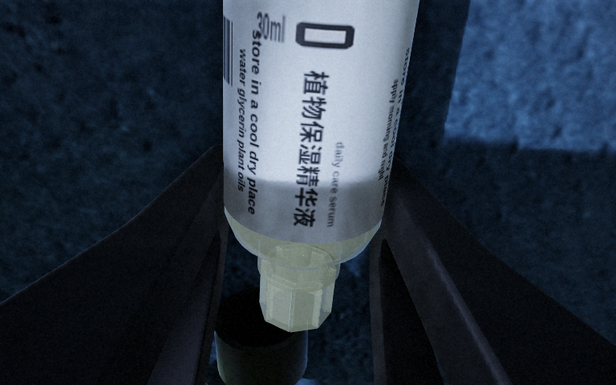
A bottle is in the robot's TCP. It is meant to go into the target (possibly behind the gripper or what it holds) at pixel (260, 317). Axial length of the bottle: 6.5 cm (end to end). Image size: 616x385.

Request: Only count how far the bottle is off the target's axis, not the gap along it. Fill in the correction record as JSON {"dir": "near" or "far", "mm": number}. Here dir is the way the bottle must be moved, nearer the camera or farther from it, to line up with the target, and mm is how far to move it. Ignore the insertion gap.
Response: {"dir": "near", "mm": 0.9}
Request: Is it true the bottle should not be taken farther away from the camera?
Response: Yes
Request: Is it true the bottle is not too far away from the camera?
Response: No
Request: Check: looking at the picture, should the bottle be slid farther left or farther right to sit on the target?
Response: Farther left
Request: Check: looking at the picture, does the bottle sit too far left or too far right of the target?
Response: Too far right
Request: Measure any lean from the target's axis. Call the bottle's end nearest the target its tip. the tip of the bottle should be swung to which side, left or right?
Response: right
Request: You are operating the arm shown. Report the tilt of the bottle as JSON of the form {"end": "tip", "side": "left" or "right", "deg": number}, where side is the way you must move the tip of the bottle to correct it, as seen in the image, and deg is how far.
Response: {"end": "tip", "side": "right", "deg": 4}
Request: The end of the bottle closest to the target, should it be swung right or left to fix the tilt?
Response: It should be swung right.
